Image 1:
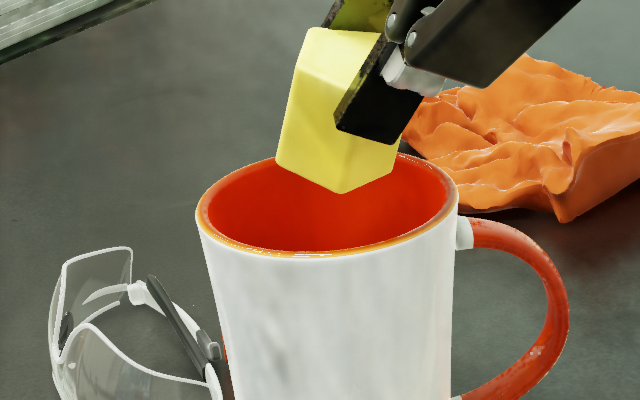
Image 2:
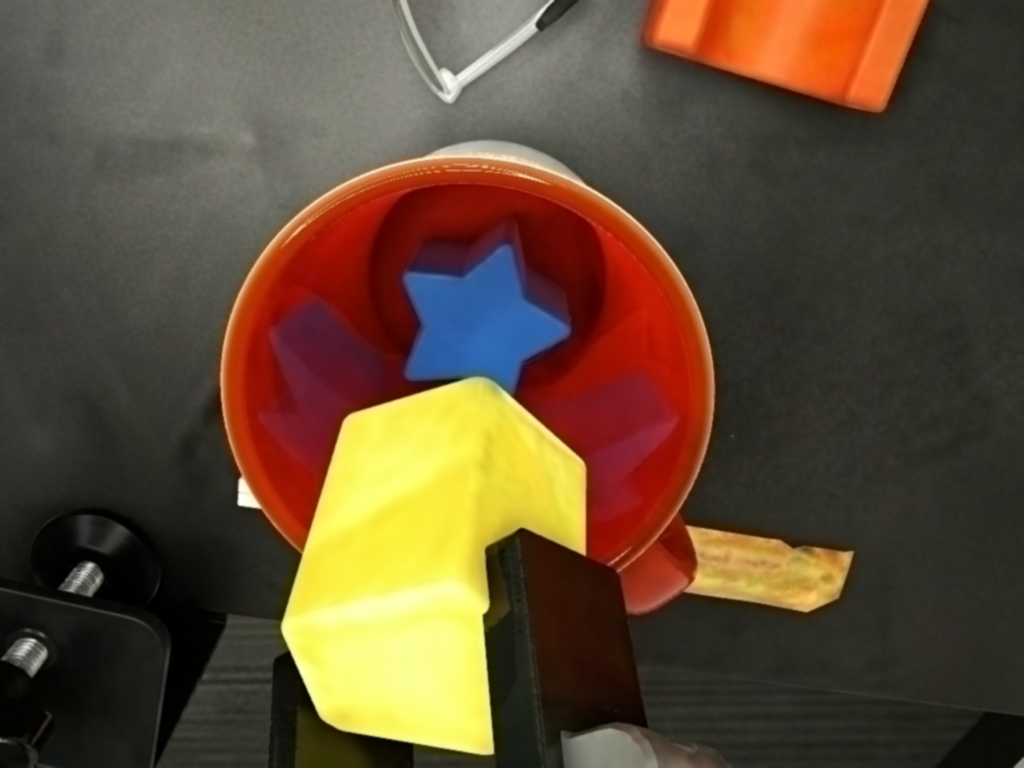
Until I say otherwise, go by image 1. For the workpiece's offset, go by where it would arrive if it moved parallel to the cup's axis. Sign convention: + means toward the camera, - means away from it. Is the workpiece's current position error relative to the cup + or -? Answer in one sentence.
The error is +.
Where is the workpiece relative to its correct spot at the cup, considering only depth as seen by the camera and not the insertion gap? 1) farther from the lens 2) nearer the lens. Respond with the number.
2
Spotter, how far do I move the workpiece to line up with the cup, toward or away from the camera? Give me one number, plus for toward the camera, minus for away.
-2.2 mm
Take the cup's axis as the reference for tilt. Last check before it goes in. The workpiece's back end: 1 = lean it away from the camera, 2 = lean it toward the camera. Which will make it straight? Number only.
1
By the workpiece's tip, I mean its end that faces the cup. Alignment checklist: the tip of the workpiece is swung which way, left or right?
left
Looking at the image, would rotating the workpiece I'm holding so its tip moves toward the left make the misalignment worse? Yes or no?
Yes
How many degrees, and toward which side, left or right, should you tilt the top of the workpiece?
15 degrees, left
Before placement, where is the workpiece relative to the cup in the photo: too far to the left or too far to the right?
It's too far to the right.
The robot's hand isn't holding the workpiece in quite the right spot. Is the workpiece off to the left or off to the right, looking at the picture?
It's off to the right.
